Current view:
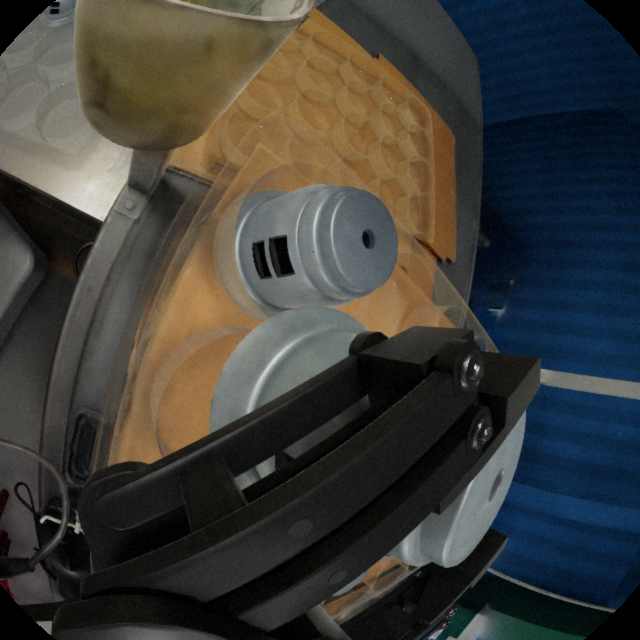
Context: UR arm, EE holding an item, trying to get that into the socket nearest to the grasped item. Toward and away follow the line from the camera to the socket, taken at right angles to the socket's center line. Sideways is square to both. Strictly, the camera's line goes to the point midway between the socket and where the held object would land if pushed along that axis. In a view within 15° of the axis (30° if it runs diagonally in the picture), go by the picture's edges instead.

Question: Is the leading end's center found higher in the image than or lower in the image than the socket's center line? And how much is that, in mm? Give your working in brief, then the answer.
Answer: Leading end at (311,411), socket at (251,424)
Gap along the axis ≈ 35.8 mm
Pushed straight in, it lands at (270,389)
Its miss has a component of 40.2 px toward the top of the picture
Scale that way ≈ 1.84 px/mm
Offset = 40.2 / 1.84 = 21.8 mm
Answer: 21.8 mm higher
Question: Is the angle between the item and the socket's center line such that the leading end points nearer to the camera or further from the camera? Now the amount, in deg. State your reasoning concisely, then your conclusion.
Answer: If it were straight, the item would be seen about 44° from end-on
It's seen about 40° from end-on
Its rear end leans 44 - 40 = 4° nearer to the camera, so its leading end points further from the camera
Answer: 4° further
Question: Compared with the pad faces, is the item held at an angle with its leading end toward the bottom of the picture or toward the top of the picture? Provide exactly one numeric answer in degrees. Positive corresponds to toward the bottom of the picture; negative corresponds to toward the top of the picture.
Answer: 0
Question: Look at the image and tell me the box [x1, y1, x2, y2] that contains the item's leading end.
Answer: [208, 306, 381, 501]
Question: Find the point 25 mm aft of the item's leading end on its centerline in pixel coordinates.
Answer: (350,429)
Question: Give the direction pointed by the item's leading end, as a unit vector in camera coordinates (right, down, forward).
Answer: [-0.60, -0.03, 0.80]
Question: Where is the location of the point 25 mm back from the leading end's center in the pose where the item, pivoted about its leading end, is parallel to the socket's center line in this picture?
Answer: (352,432)
